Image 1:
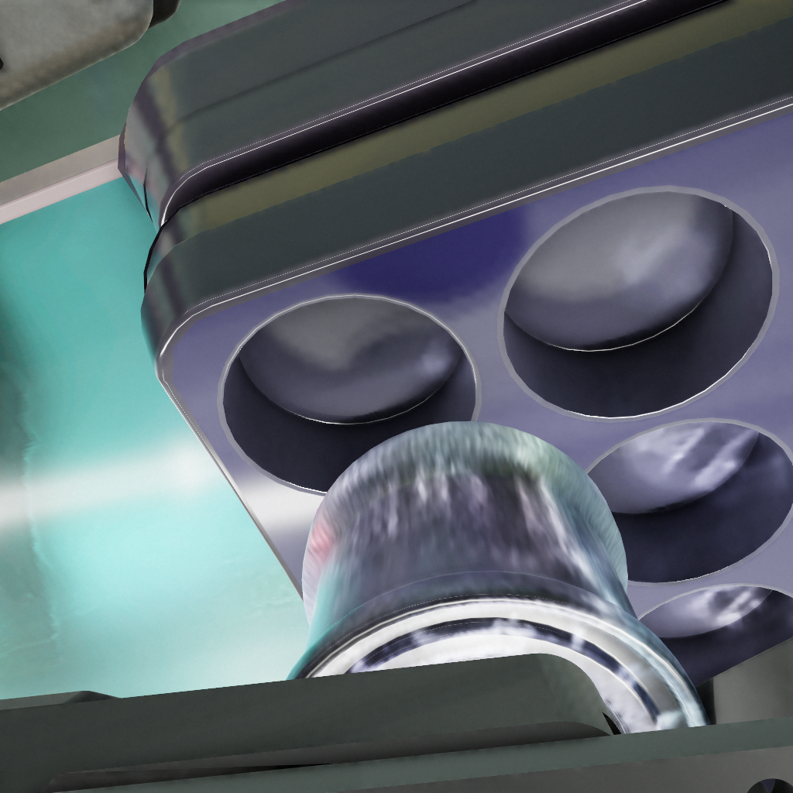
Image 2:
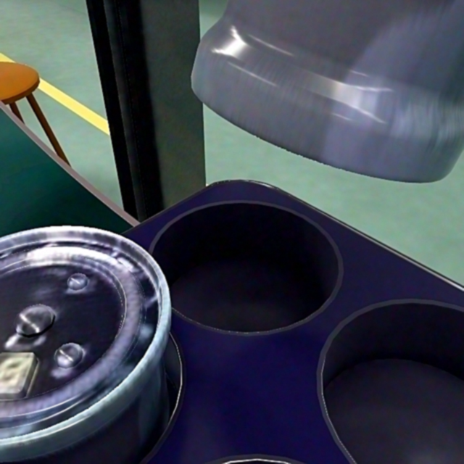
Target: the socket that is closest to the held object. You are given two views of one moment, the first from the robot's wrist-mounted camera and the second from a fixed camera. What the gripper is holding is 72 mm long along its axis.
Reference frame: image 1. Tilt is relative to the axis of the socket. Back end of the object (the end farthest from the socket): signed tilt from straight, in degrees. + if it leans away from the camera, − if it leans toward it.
-19°

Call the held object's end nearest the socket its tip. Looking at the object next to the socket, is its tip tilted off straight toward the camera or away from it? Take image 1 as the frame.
Its tip is tilted off away from the camera.

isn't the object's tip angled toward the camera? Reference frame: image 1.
no

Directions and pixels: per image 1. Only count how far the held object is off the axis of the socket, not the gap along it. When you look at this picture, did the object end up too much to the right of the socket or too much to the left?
right

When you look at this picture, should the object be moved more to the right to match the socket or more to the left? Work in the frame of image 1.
left

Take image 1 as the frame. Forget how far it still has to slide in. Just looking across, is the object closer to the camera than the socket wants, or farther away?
closer
